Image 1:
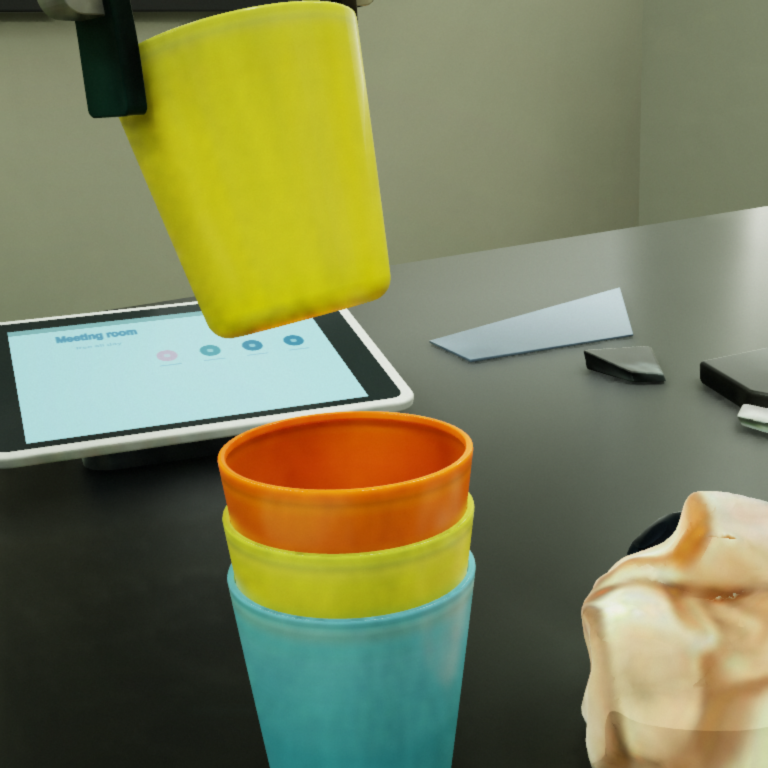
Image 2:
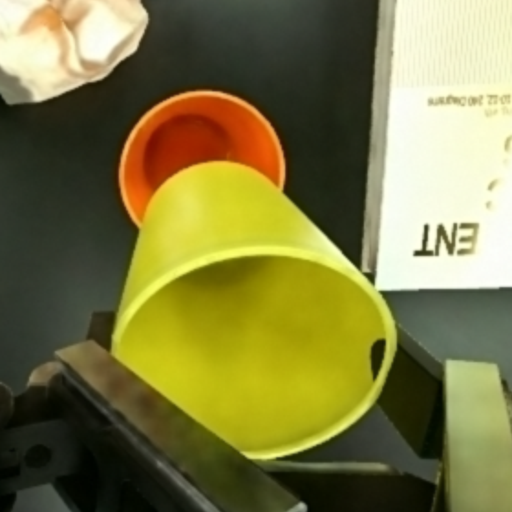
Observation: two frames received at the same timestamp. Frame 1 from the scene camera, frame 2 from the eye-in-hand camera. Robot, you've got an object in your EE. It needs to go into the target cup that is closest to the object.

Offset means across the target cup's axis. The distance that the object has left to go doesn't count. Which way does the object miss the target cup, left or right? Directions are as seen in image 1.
left
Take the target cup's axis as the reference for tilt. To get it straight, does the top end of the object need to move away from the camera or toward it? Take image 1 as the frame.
Toward
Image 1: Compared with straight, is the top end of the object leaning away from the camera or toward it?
Away
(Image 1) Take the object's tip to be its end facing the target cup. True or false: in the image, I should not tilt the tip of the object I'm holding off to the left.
False
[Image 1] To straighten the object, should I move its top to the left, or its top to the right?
Top to the right
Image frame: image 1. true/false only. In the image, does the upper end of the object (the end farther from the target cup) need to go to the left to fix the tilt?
false
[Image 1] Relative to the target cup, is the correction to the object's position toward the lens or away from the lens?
Toward the lens
